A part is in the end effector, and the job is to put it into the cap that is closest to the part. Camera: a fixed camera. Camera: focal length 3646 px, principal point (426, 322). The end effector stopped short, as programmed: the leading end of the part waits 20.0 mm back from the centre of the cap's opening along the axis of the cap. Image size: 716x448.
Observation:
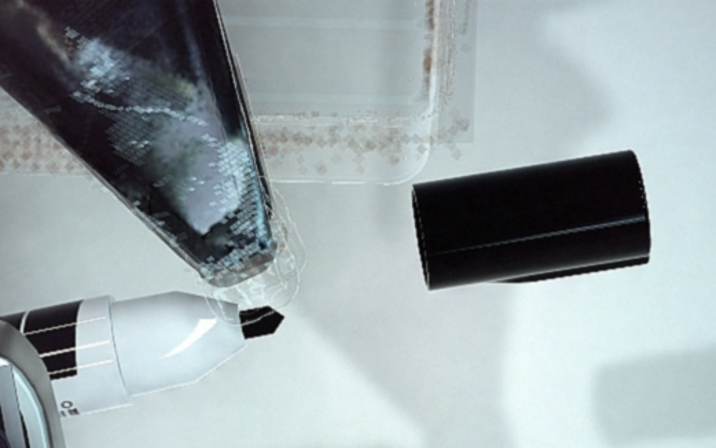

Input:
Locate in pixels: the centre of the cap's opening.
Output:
(419, 237)
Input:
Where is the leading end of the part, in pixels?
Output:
(284, 316)
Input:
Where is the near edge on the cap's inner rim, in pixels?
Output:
(422, 237)
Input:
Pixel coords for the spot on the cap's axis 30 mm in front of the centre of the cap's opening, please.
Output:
(204, 271)
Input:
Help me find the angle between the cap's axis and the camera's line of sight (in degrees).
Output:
87°
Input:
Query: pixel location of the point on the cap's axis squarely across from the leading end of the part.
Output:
(276, 260)
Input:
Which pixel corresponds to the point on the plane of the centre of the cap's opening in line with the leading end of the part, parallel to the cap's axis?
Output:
(427, 294)
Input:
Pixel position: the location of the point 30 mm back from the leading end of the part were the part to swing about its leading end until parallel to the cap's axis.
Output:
(69, 351)
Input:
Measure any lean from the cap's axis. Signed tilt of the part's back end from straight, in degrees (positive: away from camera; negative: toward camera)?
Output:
+6°
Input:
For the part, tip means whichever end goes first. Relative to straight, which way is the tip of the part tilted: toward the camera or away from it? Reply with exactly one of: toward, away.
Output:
toward
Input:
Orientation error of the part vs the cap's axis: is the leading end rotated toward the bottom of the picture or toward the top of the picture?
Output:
Up
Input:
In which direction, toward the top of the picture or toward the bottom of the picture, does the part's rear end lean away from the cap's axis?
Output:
Down
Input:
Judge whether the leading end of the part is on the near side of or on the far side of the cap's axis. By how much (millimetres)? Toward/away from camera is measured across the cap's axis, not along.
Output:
Can't tell exactly from this view: probably between 3.0 mm to the near side and 11.0 mm to the far side. I'd look again from closer, or from another side.
